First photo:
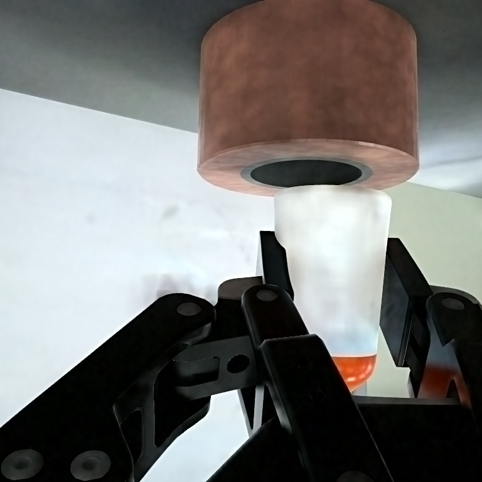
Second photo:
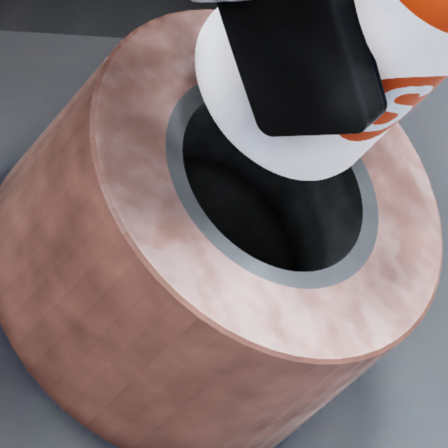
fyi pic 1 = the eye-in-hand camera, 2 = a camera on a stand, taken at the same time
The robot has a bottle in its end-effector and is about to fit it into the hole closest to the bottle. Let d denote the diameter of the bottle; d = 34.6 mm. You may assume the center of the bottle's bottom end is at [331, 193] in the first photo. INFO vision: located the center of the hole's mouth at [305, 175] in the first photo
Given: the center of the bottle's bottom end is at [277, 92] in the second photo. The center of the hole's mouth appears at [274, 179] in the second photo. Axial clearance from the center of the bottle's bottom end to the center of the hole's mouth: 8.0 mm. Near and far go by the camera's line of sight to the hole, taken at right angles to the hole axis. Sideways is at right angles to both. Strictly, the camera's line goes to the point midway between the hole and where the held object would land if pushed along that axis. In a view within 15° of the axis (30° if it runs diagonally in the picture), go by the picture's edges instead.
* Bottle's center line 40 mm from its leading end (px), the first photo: [326, 328]
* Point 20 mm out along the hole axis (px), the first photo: [305, 237]
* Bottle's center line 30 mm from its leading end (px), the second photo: [380, 4]
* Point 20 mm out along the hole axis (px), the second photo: [337, 117]
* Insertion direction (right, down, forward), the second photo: [-0.51, 0.47, 0.72]
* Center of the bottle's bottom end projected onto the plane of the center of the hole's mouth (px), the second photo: [253, 118]
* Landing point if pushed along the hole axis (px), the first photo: [331, 167]
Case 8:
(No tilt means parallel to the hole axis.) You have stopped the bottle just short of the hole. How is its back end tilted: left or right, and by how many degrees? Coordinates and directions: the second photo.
Right, 4°
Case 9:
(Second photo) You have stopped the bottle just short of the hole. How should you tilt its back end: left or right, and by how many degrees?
Left, 4°
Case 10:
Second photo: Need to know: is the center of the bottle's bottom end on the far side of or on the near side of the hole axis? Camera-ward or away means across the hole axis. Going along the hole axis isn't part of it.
Far side
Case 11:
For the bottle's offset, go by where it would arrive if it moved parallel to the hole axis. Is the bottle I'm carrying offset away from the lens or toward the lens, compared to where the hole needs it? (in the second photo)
It's offset away from the lens.
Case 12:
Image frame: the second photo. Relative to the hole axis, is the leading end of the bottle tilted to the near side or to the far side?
Far side
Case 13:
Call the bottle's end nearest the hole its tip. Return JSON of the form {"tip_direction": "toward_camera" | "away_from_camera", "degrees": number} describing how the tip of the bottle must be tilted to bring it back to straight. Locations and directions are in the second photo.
{"tip_direction": "toward_camera", "degrees": 2}
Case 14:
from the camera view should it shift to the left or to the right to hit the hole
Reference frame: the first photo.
to the left
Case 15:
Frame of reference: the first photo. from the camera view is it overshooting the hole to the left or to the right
to the right
